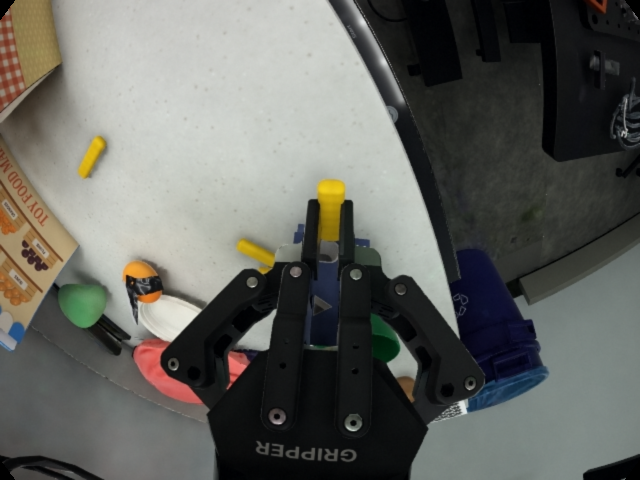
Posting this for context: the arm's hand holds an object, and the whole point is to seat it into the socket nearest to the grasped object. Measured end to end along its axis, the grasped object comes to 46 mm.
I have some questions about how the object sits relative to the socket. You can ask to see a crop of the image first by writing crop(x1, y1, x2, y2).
crop(290, 190, 390, 290)
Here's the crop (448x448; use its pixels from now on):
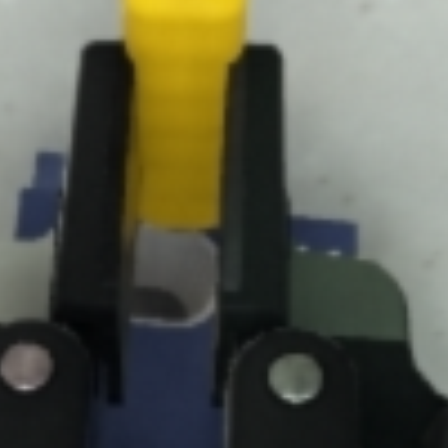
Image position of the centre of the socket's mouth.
(153, 273)
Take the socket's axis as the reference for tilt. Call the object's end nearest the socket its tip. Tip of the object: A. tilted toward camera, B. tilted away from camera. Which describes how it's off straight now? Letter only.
A
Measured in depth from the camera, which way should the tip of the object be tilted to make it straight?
Away from the camera
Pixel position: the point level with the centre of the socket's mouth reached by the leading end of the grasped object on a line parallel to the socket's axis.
(177, 218)
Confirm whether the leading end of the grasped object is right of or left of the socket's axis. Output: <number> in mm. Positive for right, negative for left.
0.6
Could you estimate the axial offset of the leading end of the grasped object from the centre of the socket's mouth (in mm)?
3.7 mm
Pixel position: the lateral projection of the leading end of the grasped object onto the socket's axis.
(156, 265)
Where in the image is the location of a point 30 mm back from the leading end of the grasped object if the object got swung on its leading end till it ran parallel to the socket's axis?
(215, 117)
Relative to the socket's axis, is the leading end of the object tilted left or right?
right
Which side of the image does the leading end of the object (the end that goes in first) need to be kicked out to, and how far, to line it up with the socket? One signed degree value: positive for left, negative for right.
10.5°
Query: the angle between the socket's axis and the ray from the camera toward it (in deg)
18.4°
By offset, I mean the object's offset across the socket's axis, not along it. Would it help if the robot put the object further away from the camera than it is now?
No
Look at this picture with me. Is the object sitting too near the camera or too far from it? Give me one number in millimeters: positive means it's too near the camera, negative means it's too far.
-8.8 mm
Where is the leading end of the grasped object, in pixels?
(181, 209)
